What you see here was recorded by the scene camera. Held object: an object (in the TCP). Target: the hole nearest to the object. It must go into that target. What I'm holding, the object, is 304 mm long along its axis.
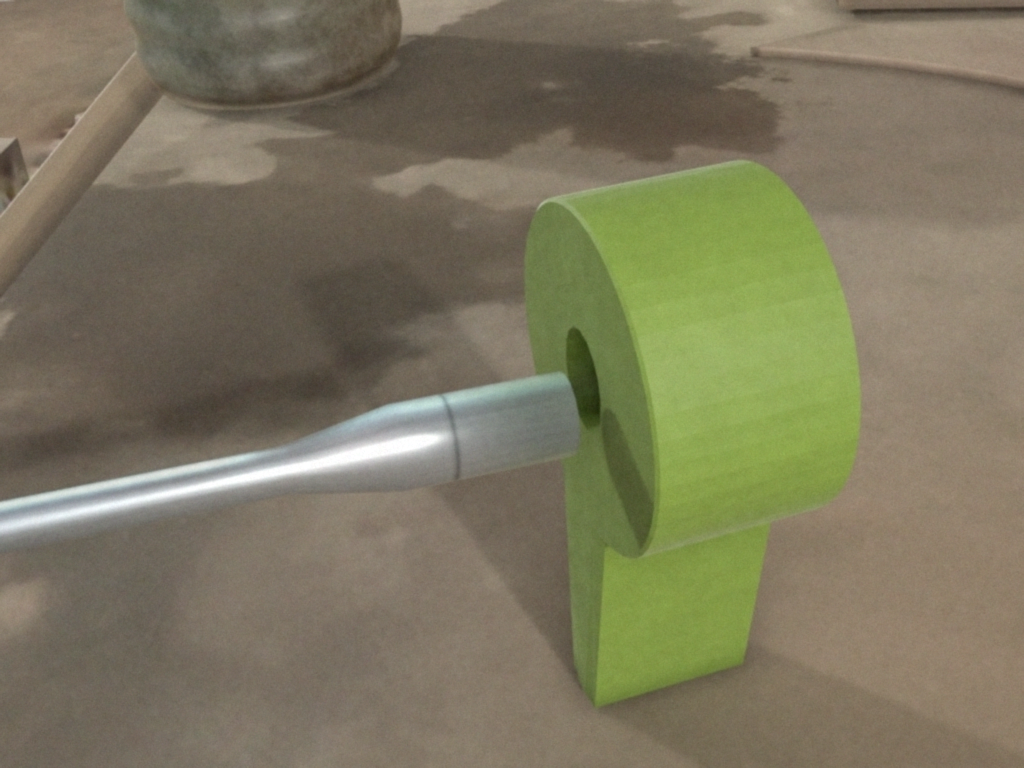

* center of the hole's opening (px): x=582, y=380
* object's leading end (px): x=567, y=413
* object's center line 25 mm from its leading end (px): x=424, y=445
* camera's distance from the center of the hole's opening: 22.4 cm
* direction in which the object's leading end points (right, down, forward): [0.95, -0.21, 0.24]
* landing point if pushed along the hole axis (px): x=597, y=406
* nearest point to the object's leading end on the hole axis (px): x=553, y=387
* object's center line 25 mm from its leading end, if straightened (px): x=425, y=448
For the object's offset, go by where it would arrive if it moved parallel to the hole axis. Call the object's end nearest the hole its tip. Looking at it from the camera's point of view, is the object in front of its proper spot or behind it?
front
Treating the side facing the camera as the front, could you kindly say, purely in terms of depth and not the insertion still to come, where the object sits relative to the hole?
In front of it
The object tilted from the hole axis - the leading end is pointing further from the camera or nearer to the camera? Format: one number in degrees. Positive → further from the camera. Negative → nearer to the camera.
1
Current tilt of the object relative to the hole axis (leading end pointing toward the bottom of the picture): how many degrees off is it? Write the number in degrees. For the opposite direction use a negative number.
1
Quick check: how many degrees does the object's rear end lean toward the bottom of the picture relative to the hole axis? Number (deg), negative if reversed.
-1
